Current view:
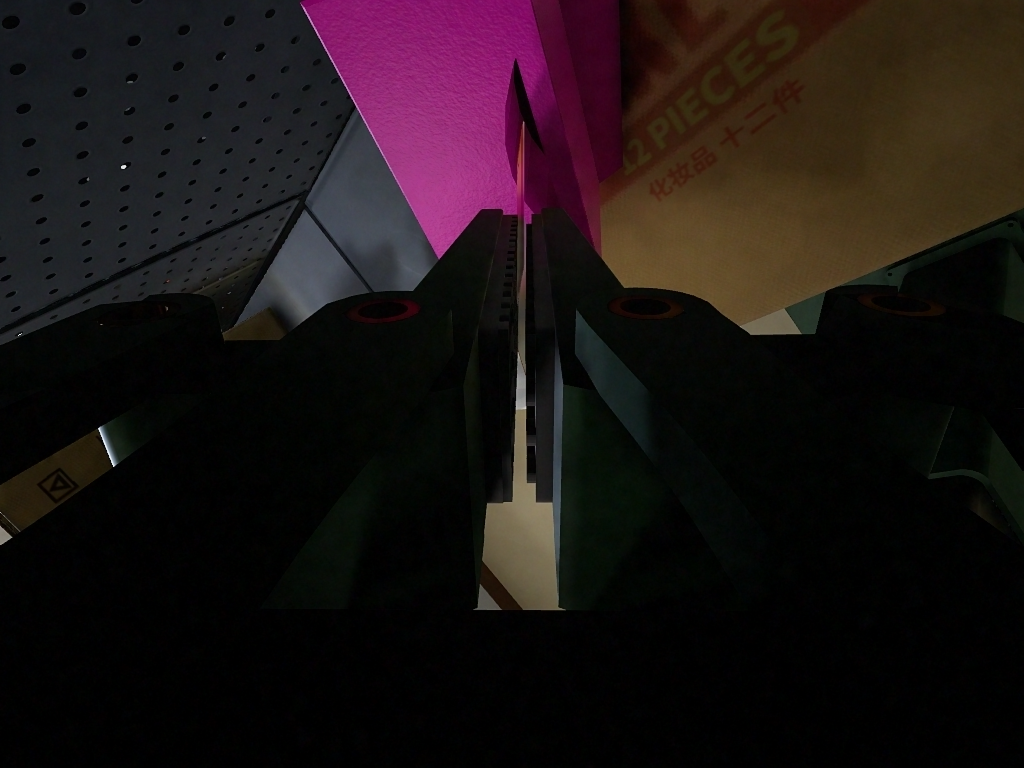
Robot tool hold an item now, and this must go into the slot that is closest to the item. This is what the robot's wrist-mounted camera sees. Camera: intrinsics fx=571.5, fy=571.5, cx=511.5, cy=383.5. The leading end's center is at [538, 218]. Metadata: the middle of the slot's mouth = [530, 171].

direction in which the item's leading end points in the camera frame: [0.01, -0.77, 0.63]

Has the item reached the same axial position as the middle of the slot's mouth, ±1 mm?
no
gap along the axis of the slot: 6.1 mm
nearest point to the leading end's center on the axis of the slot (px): [528, 186]
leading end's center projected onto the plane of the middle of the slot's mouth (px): [539, 203]

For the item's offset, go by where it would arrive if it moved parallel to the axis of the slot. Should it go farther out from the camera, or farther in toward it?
Farther in toward the camera, 9.2 mm.

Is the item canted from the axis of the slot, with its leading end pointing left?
yes

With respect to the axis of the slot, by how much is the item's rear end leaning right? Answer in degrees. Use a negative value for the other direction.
3

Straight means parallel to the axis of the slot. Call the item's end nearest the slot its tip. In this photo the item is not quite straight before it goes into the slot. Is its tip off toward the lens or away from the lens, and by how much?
Away from the lens, 4°

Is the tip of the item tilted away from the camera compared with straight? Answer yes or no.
yes

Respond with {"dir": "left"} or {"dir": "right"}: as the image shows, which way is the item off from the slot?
{"dir": "right"}
